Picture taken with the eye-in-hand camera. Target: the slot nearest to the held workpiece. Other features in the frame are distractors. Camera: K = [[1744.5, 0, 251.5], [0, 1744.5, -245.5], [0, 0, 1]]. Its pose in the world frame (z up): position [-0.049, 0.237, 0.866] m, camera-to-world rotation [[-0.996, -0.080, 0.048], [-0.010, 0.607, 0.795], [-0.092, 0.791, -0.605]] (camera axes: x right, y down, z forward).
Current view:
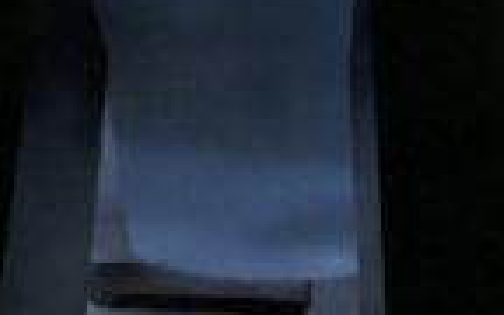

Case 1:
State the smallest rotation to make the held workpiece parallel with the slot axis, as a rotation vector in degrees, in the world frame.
[-5, 0, -1]
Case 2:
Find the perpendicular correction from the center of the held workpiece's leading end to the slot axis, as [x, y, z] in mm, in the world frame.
[4.6, 0.3, 1.2]
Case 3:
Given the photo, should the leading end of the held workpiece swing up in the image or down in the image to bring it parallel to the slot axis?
up
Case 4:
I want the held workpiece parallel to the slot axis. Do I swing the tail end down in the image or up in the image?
down
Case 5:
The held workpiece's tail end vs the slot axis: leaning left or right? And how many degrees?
0°
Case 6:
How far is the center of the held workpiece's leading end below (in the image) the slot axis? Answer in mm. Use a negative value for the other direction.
-0.8
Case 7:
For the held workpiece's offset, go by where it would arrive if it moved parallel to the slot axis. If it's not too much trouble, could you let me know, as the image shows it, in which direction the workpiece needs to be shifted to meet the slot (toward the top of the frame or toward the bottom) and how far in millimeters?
Toward the bottom of the frame, 0.8 mm
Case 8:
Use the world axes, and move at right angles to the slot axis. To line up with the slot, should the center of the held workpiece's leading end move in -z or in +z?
+z
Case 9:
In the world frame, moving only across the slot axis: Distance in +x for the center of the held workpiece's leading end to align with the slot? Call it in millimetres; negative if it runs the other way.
4.6
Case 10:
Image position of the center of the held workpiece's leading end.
(253, 264)
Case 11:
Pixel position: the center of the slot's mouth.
(199, 287)
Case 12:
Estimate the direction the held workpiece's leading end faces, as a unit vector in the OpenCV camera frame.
[0.02, 0.47, 0.88]
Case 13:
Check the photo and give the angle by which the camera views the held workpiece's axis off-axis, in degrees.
12
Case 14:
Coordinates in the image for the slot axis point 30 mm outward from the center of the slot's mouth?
(182, 236)
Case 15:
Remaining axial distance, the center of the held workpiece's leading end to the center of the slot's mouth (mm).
Unclear when looking along the axis: roughly 0 to 11 mm. A look from the side would settle it.
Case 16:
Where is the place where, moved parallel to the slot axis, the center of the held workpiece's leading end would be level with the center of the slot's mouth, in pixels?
(254, 277)
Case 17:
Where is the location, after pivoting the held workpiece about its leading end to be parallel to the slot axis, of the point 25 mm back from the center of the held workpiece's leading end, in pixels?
(249, 217)
